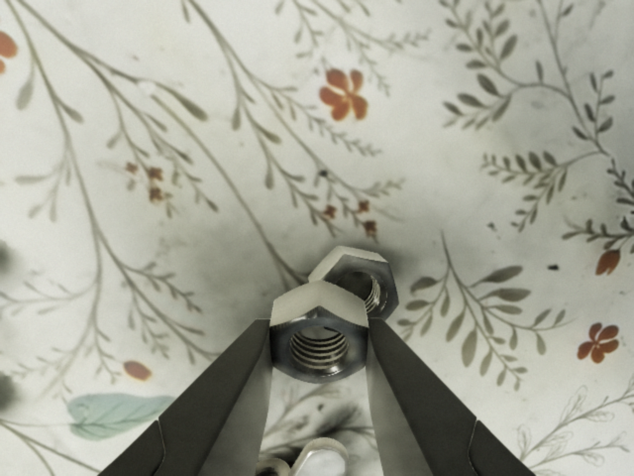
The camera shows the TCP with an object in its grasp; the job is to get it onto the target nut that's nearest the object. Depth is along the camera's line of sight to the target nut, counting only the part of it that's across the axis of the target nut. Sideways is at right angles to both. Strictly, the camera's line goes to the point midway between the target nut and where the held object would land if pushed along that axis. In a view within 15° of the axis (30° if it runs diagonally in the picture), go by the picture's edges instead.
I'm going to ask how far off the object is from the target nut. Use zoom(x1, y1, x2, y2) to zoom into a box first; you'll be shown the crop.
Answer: zoom(190, 160, 470, 440)
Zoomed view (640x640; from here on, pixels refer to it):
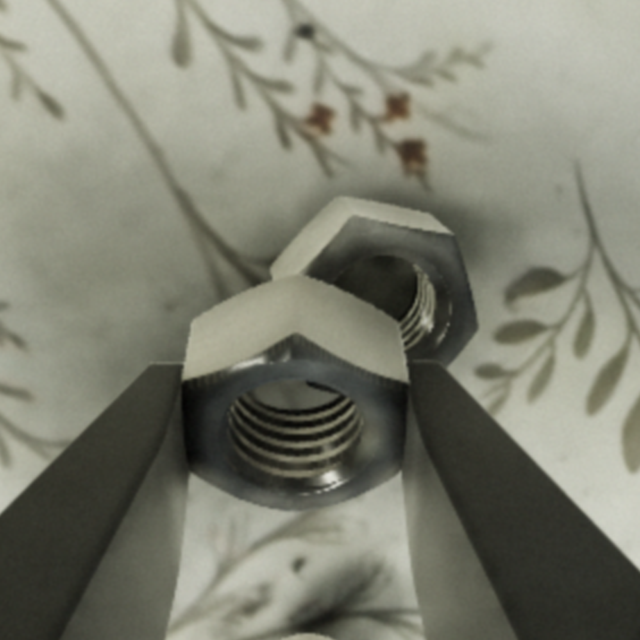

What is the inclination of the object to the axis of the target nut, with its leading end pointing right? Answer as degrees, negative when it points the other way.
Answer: 14

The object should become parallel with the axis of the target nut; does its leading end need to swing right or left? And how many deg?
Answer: Left, 14°

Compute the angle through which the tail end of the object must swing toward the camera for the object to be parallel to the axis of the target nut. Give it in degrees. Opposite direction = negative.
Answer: 12

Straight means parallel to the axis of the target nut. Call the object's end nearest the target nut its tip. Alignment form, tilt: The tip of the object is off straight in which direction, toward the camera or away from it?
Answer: The tip is off straight by 12° toward the camera.

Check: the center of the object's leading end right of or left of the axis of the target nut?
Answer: Left

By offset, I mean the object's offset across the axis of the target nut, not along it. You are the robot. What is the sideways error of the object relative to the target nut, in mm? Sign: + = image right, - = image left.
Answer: -11.6 mm
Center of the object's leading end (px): (295, 358)
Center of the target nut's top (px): (383, 315)
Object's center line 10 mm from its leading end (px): (294, 424)
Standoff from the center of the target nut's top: 4.2 mm
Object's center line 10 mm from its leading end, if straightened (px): (308, 400)
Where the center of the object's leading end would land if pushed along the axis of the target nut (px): (290, 342)
